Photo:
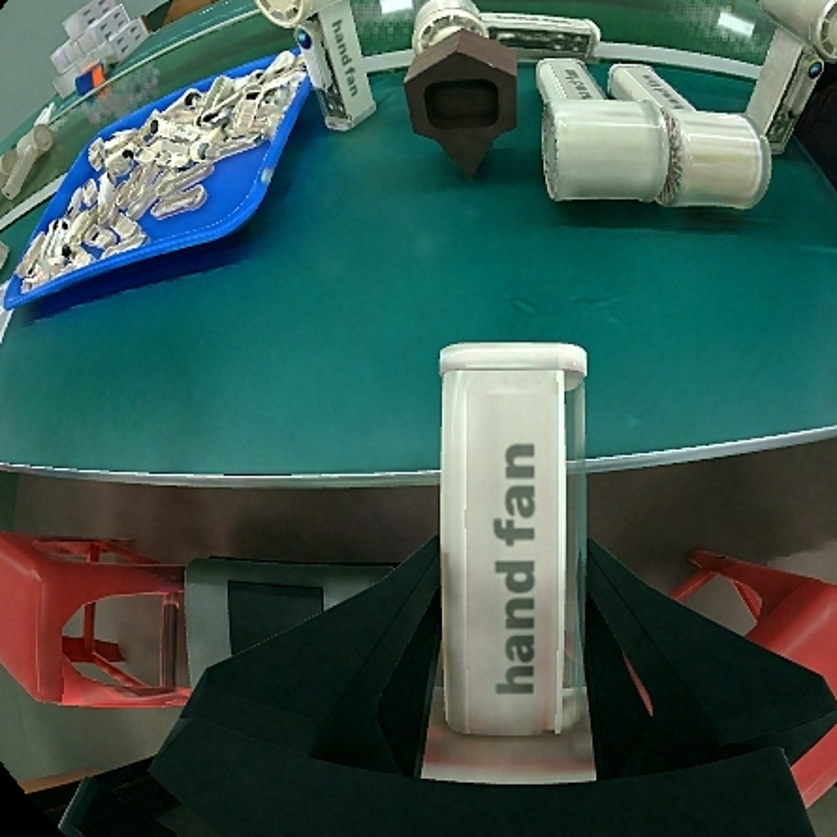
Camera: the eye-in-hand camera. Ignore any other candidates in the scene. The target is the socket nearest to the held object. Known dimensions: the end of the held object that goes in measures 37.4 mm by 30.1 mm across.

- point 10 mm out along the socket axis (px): (460, 114)
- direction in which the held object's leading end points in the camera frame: [0.00, -0.98, 0.20]
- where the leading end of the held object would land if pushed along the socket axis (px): (511, 80)
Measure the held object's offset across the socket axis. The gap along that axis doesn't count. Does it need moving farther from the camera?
Yes.
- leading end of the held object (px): (512, 358)
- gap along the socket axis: 156.5 mm
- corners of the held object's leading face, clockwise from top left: (435, 341), (590, 342), (573, 371), (451, 371)
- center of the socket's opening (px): (461, 104)
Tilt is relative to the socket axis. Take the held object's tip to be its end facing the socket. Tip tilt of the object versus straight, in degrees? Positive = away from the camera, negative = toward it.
-12°
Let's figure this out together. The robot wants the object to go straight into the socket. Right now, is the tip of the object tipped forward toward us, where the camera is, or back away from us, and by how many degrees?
Forward toward us, 12 degrees.
